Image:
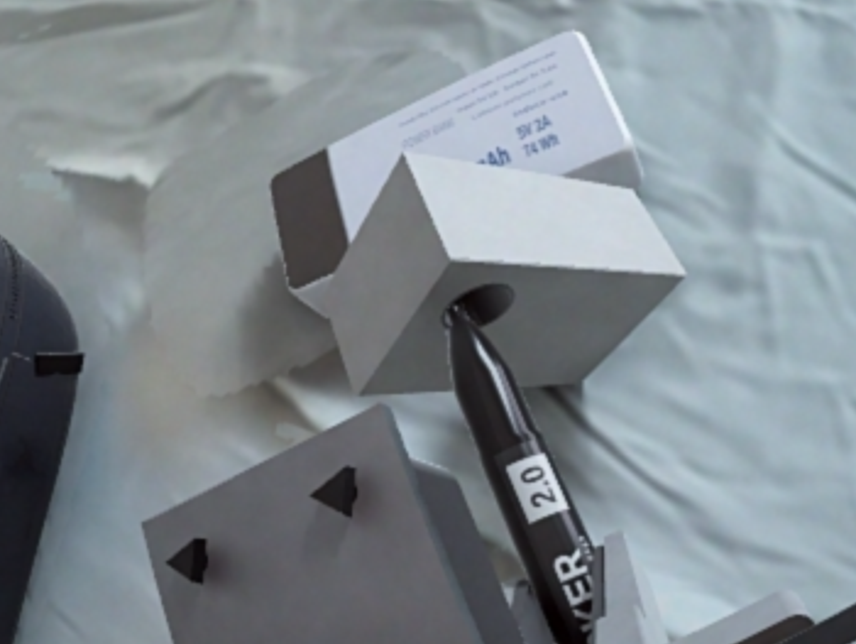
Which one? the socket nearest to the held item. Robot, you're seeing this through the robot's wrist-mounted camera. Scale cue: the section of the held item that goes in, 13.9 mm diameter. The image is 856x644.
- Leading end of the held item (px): [450, 304]
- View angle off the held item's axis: 62 degrees
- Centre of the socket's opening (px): [478, 308]
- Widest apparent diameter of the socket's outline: 70 px
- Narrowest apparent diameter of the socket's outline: 35 px
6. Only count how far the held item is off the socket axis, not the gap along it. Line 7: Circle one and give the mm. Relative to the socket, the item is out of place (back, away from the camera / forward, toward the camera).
Forward, toward the camera, 12.0 mm
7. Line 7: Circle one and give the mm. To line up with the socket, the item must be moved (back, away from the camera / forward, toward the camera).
Back, away from the camera, 12.0 mm
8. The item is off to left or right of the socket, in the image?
Left
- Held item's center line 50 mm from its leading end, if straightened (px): [535, 495]
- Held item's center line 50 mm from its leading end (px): [533, 500]
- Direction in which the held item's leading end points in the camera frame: [-0.38, -0.81, 0.45]
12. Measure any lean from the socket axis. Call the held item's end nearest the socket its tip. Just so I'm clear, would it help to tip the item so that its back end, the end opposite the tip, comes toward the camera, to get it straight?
Yes
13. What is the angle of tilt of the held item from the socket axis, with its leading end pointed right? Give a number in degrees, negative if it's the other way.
+1
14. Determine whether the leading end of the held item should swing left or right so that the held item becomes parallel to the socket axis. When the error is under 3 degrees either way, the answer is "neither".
neither
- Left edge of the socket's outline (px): [446, 322]
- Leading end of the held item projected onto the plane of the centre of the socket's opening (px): [446, 294]
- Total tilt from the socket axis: 4 degrees
